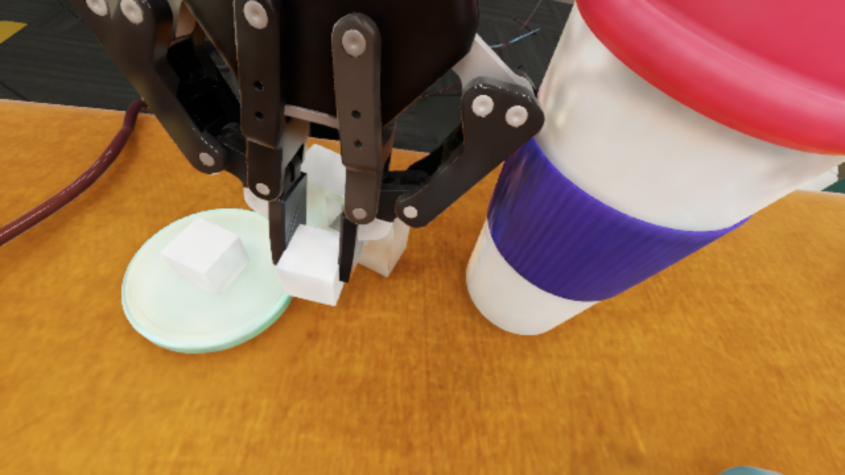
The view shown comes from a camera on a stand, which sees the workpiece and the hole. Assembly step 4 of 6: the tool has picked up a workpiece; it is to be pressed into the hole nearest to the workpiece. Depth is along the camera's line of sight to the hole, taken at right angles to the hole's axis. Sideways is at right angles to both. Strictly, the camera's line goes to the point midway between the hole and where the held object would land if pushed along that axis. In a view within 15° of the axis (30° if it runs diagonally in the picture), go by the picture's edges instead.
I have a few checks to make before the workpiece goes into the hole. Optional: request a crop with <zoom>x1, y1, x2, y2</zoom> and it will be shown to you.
<zoom>210, 180, 410, 380</zoom>
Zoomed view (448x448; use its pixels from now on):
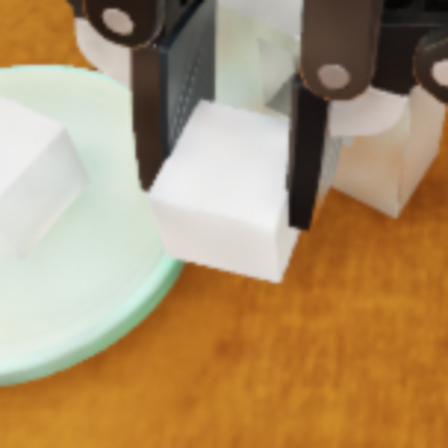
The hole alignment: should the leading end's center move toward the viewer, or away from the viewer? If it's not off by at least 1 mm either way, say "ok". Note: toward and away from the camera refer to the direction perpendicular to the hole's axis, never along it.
away
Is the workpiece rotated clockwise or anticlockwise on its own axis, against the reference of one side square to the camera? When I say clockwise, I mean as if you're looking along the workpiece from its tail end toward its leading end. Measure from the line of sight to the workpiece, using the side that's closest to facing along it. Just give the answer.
anticlockwise
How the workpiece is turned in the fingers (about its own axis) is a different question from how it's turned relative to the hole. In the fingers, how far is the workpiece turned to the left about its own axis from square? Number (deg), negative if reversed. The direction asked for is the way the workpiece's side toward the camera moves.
2
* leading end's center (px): (260,146)
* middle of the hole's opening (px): (306,95)
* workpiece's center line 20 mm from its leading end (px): (225,224)
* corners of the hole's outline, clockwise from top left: (257,37), (354,82), (352,147), (264,106)
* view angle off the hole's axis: 58°
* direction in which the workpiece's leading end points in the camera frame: [0.18, -0.77, 0.61]
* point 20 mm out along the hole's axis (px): (258,154)
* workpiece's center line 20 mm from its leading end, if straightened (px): (203,216)
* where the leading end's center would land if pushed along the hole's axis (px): (314,80)
